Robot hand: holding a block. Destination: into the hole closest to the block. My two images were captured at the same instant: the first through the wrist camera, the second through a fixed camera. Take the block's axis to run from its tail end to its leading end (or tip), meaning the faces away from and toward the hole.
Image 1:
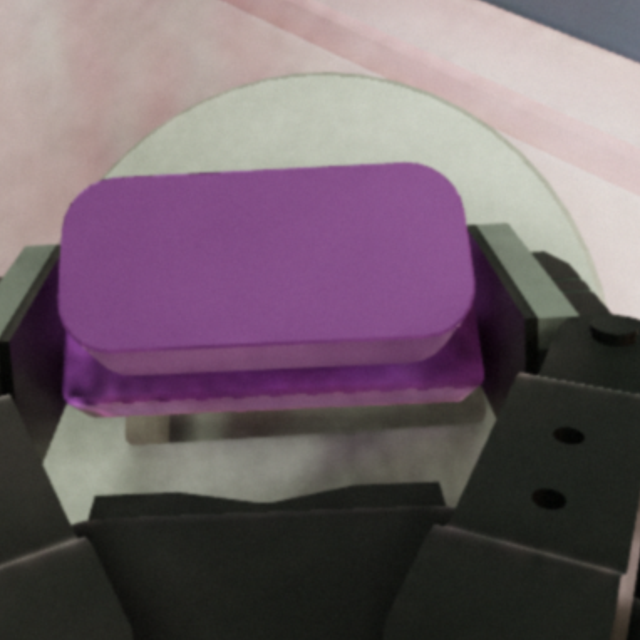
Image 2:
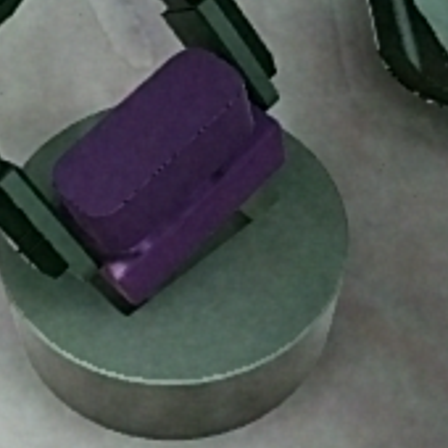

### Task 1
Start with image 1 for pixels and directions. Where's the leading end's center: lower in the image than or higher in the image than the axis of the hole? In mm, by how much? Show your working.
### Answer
Leading end at [270, 313], hole at [293, 338]
Gap along the axis ≈ 11.6 mm
Pushed straight in, it lands at [287, 327]
Its miss has a component of 10.9 px up in the image
Scale that way ≈ 5.6 px/mm
Offset = 10.9 / 5.6 = 1.9 mm
Answer: Higher, 1.9 mm
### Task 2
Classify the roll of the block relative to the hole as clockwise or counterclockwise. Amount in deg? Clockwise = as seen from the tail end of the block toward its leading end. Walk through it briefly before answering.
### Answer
Across its leading end, its midline runs from [88, 321] to [454, 304]
Matched to the hole, that would run from [88, 320] to [454, 305]
So it's rolled about 0°
Answer: 0 degrees
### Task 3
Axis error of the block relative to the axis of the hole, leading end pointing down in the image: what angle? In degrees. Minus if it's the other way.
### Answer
-2
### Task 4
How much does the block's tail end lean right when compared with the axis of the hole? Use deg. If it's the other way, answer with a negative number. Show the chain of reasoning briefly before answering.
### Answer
Leading end at [270, 313]
30 mm back along its center line: [265, 268]
If it were straight, that would be at [217, 264]
The difference has a component of 46.6 px right
At about 6.66 px/mm, that's 46.6 / 6.66 = 7.0 mm
Its tail end leans asin(7.0 / 30) = 13° that way, so its leading end points left
Answer: 13
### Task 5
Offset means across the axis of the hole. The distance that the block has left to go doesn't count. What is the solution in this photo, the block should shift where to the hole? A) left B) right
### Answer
B
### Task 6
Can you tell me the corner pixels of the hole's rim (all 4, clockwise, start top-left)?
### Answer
[131, 268], [460, 231], [487, 423], [124, 446]
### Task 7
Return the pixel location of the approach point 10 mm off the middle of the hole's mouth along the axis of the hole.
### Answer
[279, 326]
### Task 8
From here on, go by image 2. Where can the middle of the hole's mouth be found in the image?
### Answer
[171, 222]
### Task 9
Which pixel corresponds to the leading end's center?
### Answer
[178, 201]
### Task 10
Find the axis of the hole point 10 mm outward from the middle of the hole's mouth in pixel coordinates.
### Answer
[171, 202]
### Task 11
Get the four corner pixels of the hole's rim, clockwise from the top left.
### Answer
[55, 249], [210, 140], [282, 197], [126, 318]
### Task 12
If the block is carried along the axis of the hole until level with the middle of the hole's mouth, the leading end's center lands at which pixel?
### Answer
[178, 224]
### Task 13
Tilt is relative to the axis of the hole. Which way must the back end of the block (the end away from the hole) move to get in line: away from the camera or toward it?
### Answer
Away from the camera
